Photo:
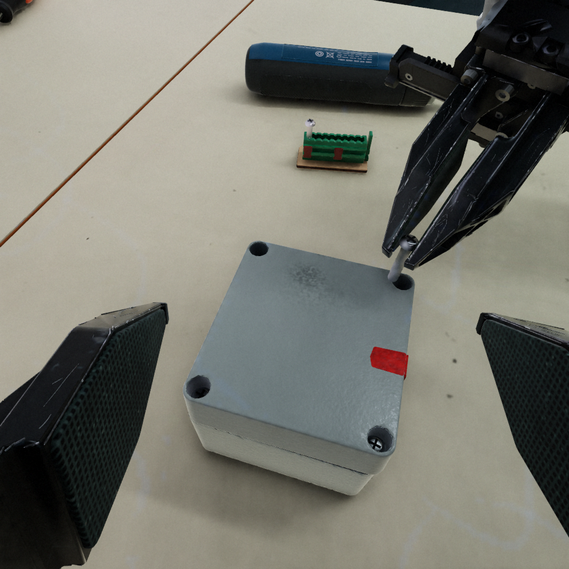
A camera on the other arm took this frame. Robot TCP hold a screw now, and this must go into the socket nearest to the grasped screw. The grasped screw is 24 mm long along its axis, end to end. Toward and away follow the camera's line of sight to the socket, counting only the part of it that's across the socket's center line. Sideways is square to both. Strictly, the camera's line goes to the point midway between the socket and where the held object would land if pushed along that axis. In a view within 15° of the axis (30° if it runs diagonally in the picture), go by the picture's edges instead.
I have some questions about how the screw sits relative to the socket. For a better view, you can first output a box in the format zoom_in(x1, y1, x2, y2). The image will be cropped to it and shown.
zoom_in(350, 220, 450, 320)
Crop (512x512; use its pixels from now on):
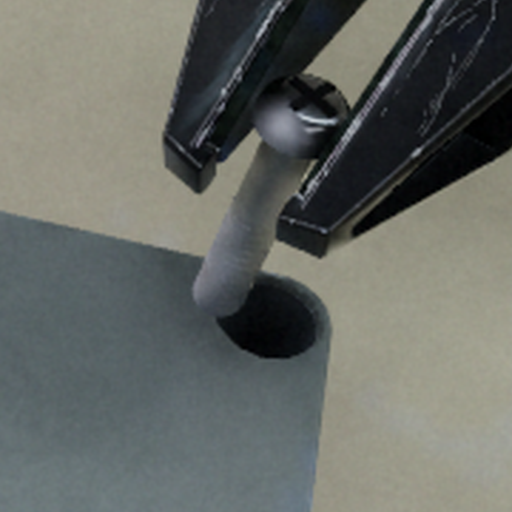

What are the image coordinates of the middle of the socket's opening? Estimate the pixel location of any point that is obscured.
x=268, y=316

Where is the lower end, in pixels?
x=214, y=301

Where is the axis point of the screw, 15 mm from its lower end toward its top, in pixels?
x=273, y=178

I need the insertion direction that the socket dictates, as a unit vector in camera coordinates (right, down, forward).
[-0.03, 0.62, 0.79]

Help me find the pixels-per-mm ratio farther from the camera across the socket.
9.2

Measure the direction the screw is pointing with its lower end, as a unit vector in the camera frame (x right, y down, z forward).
[-0.09, 0.61, 0.79]

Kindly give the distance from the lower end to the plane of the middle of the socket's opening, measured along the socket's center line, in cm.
0.2

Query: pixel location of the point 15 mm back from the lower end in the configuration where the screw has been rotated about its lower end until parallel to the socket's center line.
x=260, y=176

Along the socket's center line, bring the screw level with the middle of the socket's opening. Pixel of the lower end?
x=207, y=320

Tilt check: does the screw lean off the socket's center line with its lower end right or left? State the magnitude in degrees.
3.6° left

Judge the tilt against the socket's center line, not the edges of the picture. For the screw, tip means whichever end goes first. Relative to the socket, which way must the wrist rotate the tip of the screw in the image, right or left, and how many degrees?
Right, 3.6 degrees

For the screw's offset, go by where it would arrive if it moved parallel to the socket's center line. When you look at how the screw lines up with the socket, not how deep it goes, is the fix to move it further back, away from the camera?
Yes

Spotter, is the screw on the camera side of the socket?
Yes
